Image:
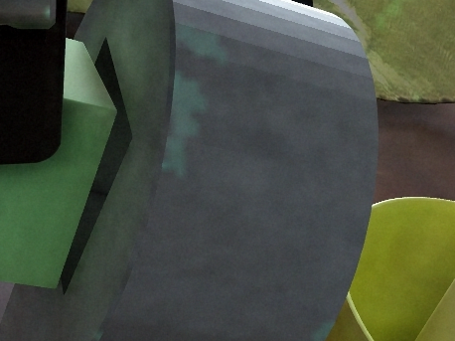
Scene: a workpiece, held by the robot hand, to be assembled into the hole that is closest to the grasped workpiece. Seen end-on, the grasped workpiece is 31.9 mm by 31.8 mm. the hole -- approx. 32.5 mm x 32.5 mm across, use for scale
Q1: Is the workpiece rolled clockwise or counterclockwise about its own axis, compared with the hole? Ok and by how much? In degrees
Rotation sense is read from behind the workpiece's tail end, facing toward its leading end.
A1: Counterclockwise, 10 degrees
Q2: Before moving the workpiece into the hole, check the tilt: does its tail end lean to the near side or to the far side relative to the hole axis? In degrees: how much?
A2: 0 degrees
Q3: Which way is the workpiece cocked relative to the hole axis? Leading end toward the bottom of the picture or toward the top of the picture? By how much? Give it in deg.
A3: 0 degrees
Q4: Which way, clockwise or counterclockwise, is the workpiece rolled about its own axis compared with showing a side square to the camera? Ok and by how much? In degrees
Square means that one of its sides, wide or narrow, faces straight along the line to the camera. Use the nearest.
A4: Clockwise, 22 degrees
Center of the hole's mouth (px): [85, 161]
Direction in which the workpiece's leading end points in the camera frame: [0.85, 0.21, 0.48]
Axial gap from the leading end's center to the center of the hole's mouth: 3.1 mm
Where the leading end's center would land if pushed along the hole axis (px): [88, 163]
